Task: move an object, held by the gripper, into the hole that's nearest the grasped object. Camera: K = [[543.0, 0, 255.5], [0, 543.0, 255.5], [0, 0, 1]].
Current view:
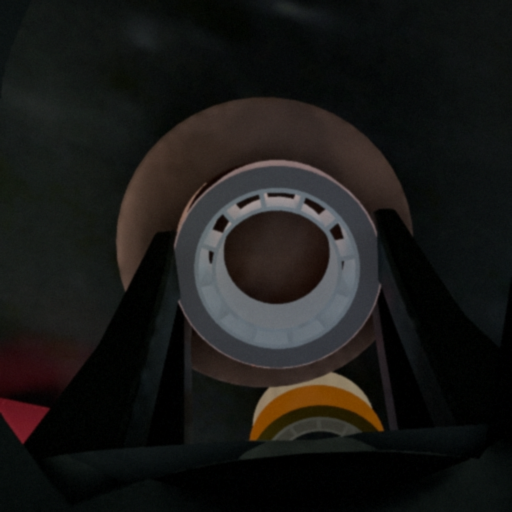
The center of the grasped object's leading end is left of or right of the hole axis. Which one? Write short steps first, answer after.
Leading end at [276, 253], hole at [263, 251]
Gap along the axis ≈ 10.1 mm
Pushed straight in, it lands at [276, 244]
Its miss has a component of 12.7 px right
Scale that way ≈ 3.89 px/mm
Offset = 12.7 / 3.89 = 3.3 mm
=> Right

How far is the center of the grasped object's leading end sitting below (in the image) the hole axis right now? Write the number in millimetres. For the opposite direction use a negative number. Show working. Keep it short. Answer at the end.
Leading end at [276, 253], hole at [263, 251]
Gap along the axis ≈ 10.1 mm
Pushed straight in, it lands at [276, 244]
Its miss has a component of 7.2 px up in the image
Scale that way ≈ 3.8 px/mm
Offset = 7.2 / 3.8 = 1.9 mm
=> -1.9

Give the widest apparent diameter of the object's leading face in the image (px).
184 px

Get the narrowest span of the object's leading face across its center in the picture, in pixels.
179 px

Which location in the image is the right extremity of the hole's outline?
[352, 252]

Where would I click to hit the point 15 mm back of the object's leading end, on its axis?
[276, 268]

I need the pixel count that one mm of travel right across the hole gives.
3.9

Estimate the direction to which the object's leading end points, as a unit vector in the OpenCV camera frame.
[0.04, -0.22, 0.98]

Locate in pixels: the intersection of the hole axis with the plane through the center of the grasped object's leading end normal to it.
[262, 261]

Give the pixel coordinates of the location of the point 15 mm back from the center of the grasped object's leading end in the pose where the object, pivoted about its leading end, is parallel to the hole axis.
[276, 269]

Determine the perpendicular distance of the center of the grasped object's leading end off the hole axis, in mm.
3.8 mm
